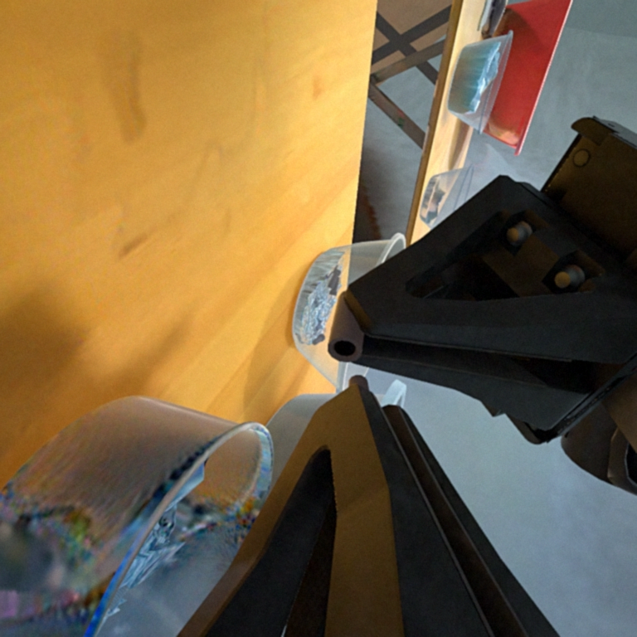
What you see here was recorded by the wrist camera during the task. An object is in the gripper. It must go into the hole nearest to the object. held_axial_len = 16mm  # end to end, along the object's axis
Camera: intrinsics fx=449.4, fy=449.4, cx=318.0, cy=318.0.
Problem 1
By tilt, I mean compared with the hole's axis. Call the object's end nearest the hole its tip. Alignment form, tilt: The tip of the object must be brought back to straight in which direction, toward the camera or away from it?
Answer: The tip must be brought back 11° toward the camera.
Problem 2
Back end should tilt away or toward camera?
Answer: away
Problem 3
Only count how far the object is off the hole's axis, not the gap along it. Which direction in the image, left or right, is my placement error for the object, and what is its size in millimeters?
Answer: Right, 4 mm
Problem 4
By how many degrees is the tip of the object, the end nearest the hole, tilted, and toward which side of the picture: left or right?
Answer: 7° to the left
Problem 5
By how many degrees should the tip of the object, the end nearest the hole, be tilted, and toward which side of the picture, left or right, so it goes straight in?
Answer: 7° to the right
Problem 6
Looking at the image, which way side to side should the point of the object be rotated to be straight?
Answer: Right
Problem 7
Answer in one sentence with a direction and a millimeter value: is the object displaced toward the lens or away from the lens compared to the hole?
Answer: It is displaced 3 mm away from the lens.
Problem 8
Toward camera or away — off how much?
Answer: 3 mm away from the camera.
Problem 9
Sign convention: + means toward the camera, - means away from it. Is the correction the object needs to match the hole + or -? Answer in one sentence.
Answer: The correction is +.
